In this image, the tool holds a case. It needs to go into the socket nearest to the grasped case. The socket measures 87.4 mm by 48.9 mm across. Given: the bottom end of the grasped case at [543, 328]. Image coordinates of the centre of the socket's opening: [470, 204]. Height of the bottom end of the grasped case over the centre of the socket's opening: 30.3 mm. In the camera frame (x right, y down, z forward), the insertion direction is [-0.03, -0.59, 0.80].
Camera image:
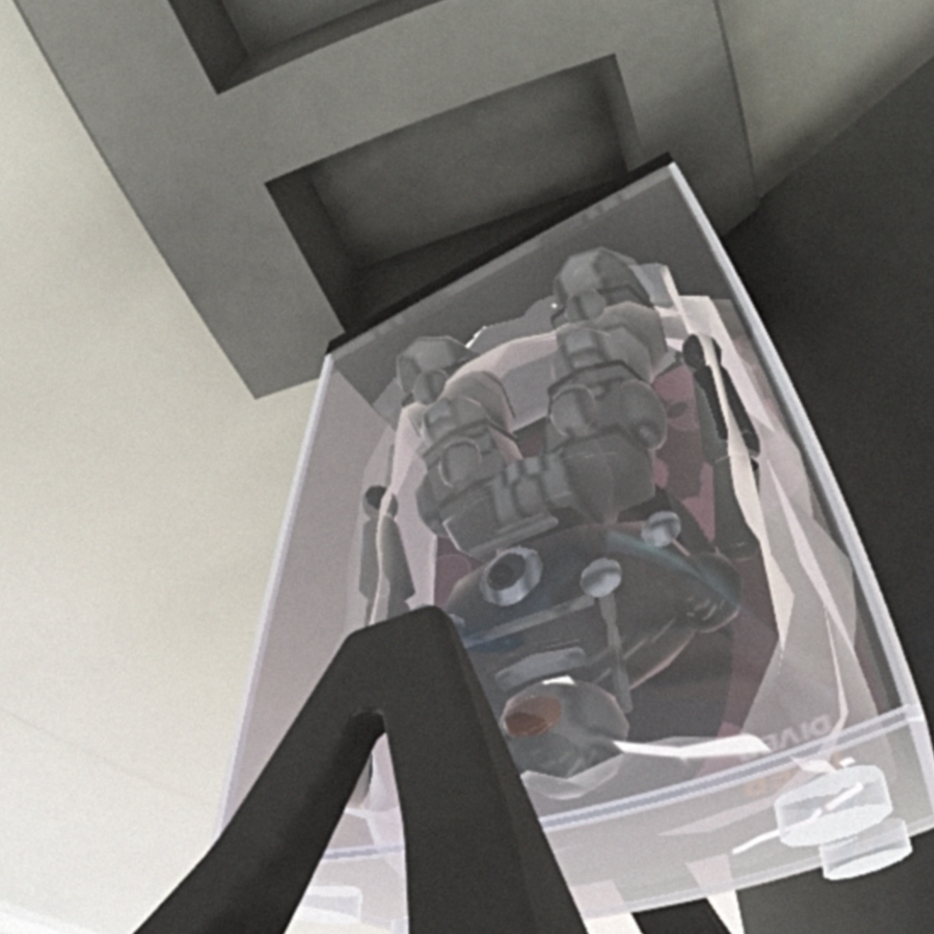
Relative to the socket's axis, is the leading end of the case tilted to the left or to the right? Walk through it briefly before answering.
Leading end at [543, 328]
50 mm back along its center line: [560, 496]
If it were straight, that would be at [581, 493]
The difference has a component of 21.1 px to the left
At about 5.88 px/mm, that's 21.1 / 5.88 = 3.6 mm
Its rear end leans asin(3.6 / 50) = 4° that way, so its leading end points to the right
Final answer: right

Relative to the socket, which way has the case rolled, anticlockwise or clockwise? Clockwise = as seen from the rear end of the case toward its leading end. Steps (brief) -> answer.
Across its leading end, its midline runs from [389, 407] to [715, 239]
Matched to the socket, that would run from [368, 377] to [727, 276]
So it's rolled about 13° anticlockwise
Final answer: anticlockwise

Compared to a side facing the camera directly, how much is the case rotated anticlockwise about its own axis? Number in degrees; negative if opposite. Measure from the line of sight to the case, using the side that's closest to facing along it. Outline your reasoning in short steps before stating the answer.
Across its leading end, its midline runs from [389, 407] to [715, 239]
Square to the camera, that would run from [356, 349] to [729, 308]
So it's rolled about 25° anticlockwise
Final answer: 25

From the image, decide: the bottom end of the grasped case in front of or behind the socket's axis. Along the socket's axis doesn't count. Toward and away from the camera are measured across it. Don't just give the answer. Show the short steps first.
Leading end at [543, 328], socket at [470, 204]
Gap along the axis ≈ 30.3 mm
Pushed straight in, it lands at [526, 261]
Its miss has a component of 66.7 px away from the viewer
Scale that way ≈ 3.58 px/mm
Offset = 66.7 / 3.58 = 18.6 mm
Final answer: behind
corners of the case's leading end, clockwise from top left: [328, 341], [668, 150], [753, 317], [443, 465]
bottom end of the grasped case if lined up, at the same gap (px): [479, 265]
